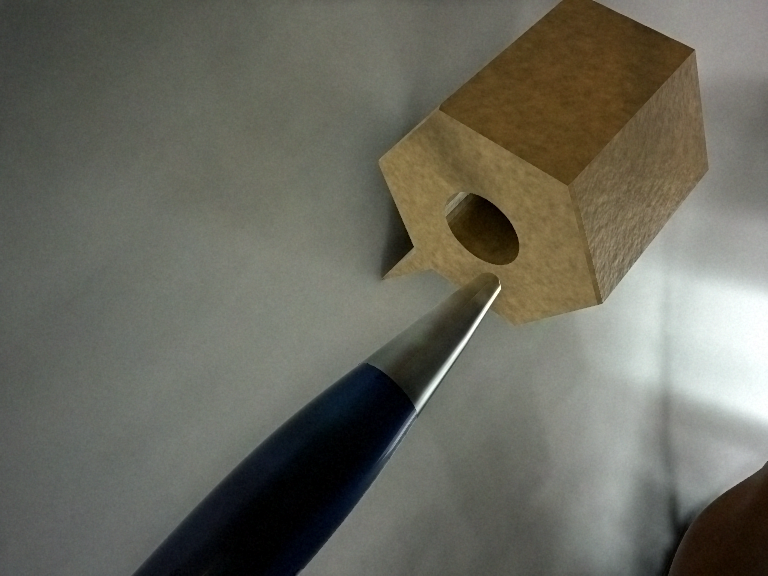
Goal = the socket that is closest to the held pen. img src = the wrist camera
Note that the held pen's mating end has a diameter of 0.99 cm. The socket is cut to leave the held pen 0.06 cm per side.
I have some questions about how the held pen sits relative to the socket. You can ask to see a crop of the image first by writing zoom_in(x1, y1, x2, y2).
zoom_in(300, 100, 680, 480)
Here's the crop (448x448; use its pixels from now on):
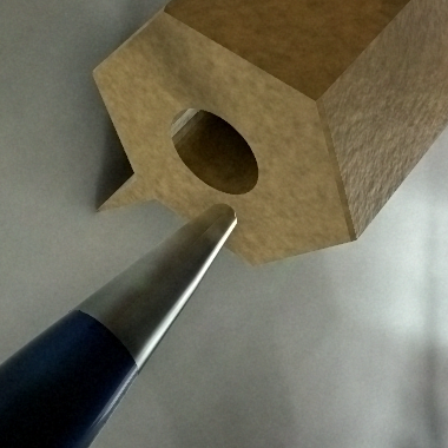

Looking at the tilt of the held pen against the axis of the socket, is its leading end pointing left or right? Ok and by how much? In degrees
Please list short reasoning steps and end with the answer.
Leading end at [227, 212]
20 mm back along its center line: [92, 351]
If it were straight, that would be at [97, 354]
The difference has a component of 5.6 px left
At about 11.35 px/mm, that's 5.6 / 11.35 = 0.5 mm
Its back end leans asin(0.5 / 20) = 1° that way, so its leading end points right
Final answer: right, 1°

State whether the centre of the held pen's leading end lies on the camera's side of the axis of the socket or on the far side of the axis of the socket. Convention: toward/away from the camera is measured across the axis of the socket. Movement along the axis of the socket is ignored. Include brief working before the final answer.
Leading end at [227, 212], socket at [213, 152]
Gap along the axis ≈ 5.8 mm
Pushed straight in, it lands at [260, 176]
Its miss has a component of 15.0 px towards the camera
Scale that way ≈ 5.62 px/mm
Offset = 15.0 / 5.62 = 2.7 mm
Final answer: camera's side

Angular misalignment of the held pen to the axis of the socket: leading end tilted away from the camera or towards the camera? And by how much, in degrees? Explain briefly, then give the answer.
Leading end at [227, 212]
20 mm back along its center line: [92, 351]
If it were straight, that would be at [97, 354]
The difference has a component of 1.8 px away from the camera
At about 3.67 px/mm, that's 1.8 / 3.67 = 0.5 mm
Its back end leans asin(0.5 / 20) = 1° that way, so its leading end points towards the camera
Final answer: towards, 1°
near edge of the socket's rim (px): [234, 128]
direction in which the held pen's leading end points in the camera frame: [0.67, -0.62, 0.41]
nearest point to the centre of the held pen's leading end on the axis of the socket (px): [180, 186]
